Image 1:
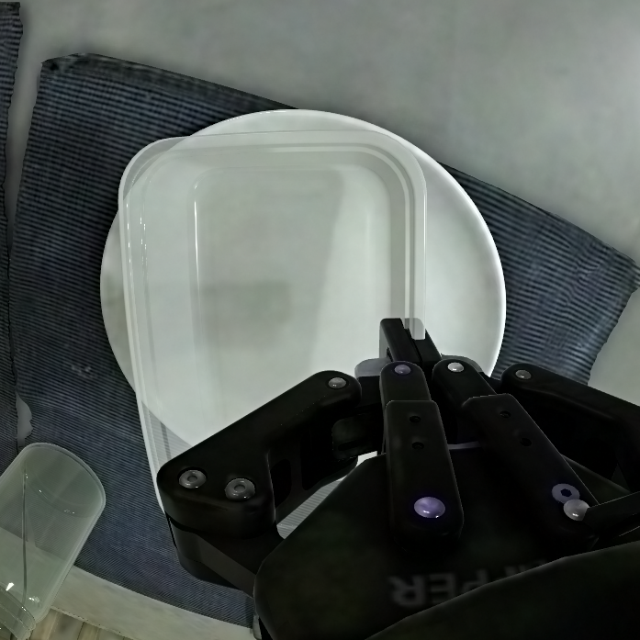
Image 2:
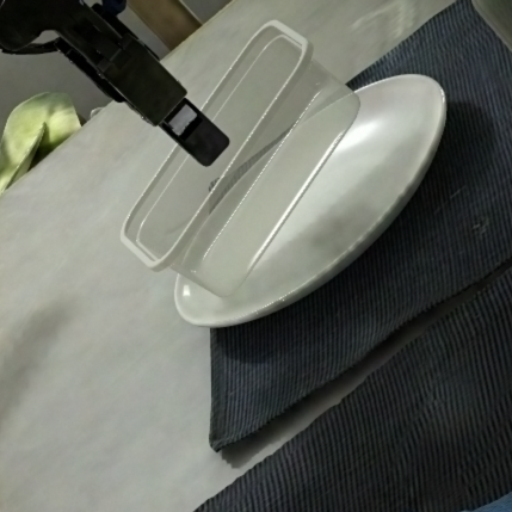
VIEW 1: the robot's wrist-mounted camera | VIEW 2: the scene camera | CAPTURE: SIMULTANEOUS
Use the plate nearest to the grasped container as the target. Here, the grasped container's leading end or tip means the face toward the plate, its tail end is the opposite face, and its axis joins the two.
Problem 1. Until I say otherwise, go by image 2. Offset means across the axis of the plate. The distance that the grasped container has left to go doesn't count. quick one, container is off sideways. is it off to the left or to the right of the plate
to the left
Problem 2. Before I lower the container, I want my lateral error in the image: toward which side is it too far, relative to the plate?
The left.
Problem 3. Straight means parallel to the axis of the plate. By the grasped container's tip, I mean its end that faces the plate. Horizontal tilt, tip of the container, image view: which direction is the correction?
Left
